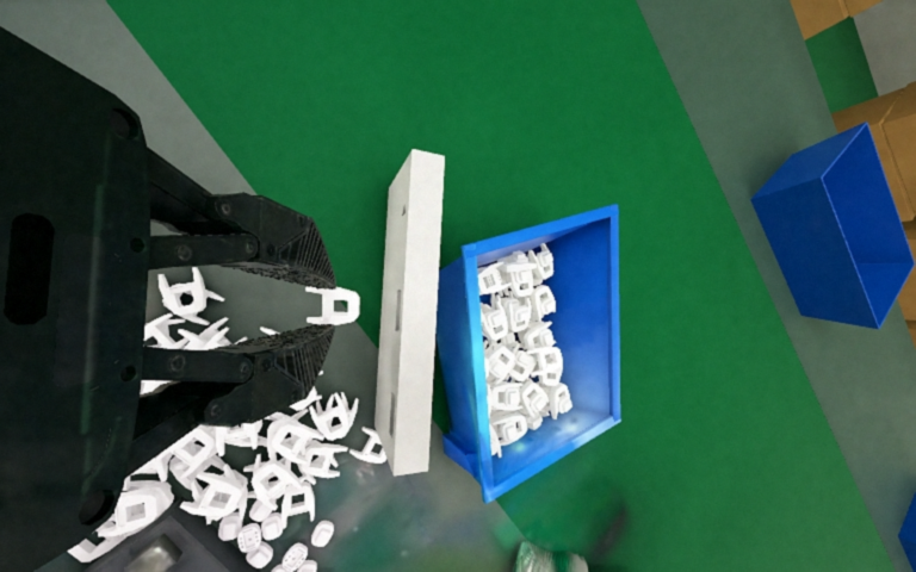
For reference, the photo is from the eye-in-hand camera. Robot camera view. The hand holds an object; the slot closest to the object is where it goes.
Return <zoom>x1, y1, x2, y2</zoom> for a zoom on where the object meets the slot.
<zoom>250, 210, 430, 390</zoom>
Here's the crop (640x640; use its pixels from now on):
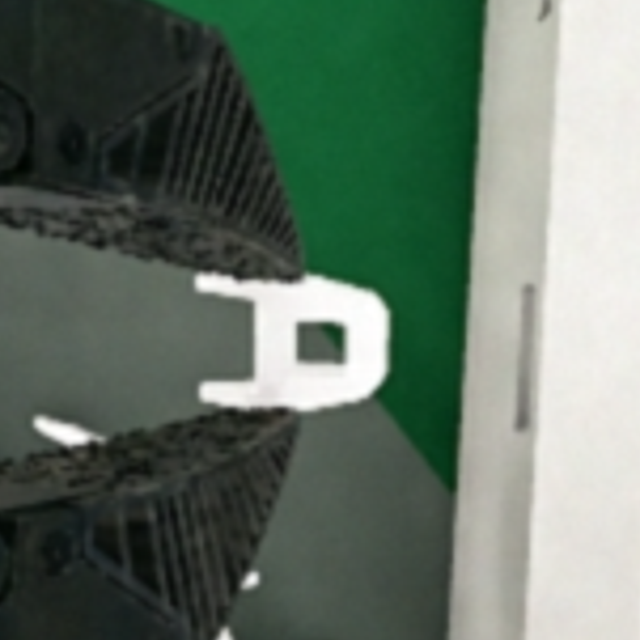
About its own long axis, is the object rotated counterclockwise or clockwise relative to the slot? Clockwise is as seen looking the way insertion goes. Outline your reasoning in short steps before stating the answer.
Across its leading end, its midline runs from [384, 386] to [385, 304]
Matched to the slot, that would run from [382, 388] to [387, 302]
So it's rolled about 16° clockwise
Answer: Clockwise
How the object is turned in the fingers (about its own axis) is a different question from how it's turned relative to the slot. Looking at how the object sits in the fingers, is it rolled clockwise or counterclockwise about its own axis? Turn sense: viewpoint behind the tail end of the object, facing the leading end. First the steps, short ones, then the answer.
Across its leading end, its midline runs from [384, 386] to [385, 304]
Square in the fingers, that would run from [382, 388] to [387, 302]
So it's rolled about 17° clockwise
Answer: Clockwise
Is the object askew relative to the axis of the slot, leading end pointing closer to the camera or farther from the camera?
Closer
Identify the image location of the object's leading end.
[385, 345]
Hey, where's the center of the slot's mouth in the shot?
[525, 359]
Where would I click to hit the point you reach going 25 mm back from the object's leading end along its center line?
[229, 340]
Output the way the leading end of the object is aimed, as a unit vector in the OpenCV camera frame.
[0.99, 0.05, 0.15]
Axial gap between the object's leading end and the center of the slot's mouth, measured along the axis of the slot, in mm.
26.2 mm
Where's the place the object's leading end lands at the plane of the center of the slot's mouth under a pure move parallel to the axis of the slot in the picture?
[538, 351]
